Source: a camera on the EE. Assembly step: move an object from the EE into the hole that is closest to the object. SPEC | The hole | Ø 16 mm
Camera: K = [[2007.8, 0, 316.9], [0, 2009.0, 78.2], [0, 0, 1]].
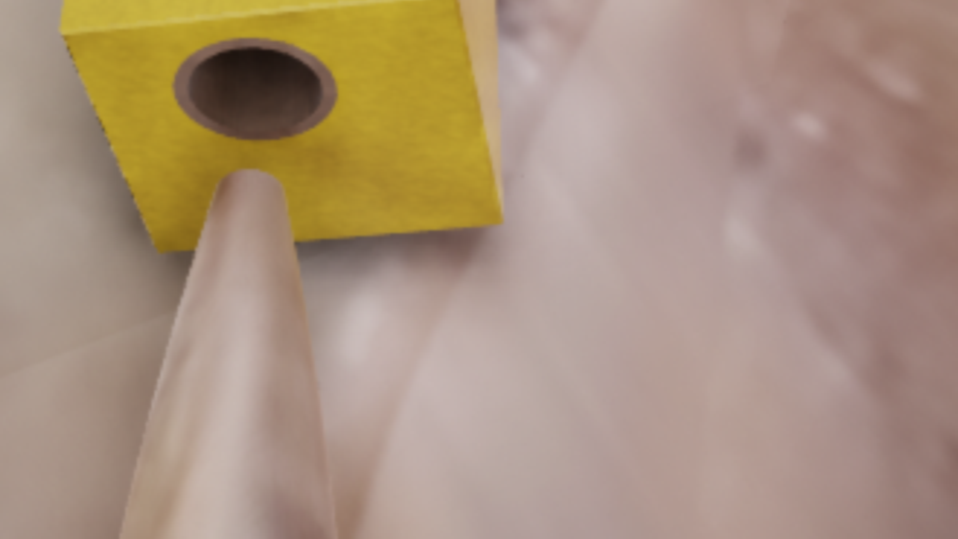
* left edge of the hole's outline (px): [187, 86]

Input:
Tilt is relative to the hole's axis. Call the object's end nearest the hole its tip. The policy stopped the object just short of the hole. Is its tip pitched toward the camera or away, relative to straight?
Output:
Its tip is pitched away from the camera.

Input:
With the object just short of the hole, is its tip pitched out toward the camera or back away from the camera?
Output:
Back away from the camera
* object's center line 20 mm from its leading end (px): [242, 308]
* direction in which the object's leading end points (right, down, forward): [0.02, -0.68, 0.74]
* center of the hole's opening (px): [255, 90]
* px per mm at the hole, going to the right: 8.4
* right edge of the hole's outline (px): [322, 95]
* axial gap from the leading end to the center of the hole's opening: 6.4 mm
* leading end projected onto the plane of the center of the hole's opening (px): [253, 140]
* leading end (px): [250, 182]
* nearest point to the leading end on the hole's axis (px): [252, 133]

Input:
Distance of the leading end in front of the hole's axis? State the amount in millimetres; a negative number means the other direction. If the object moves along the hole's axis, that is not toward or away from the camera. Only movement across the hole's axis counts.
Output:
-9.7
